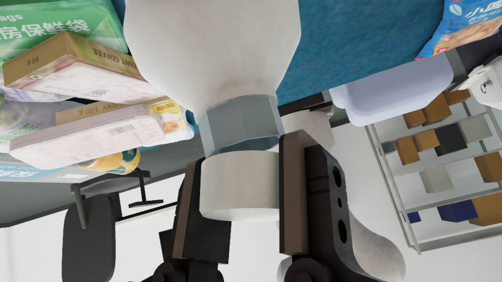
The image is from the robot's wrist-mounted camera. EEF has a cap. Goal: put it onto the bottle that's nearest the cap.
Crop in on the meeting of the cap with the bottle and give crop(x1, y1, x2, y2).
crop(160, 110, 310, 260)
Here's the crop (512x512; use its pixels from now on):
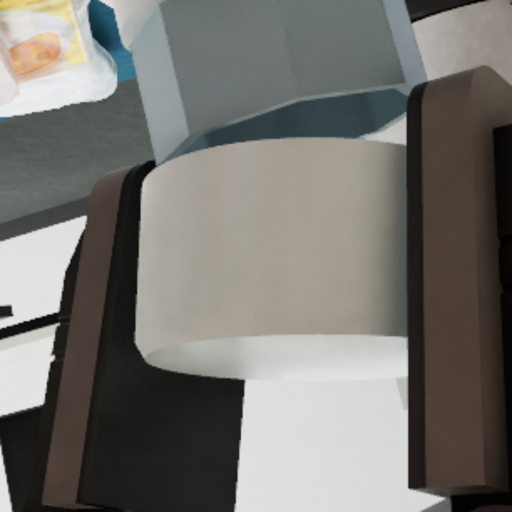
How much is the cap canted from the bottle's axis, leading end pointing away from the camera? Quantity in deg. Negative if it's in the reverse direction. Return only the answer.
+9
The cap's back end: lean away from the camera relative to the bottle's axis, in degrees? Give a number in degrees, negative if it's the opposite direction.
-9
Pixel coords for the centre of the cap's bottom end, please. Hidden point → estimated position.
[312, 193]
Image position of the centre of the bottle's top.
[296, 133]
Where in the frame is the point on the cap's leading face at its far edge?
[318, 235]
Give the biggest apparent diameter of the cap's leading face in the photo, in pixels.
339 px
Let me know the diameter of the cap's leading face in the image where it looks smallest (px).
98 px
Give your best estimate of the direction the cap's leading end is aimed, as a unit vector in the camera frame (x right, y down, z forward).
[-0.01, -0.93, 0.36]
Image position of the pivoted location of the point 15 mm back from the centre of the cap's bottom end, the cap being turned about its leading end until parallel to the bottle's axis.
[348, 333]
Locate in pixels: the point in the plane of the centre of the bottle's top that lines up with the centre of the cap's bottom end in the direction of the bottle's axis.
[297, 134]
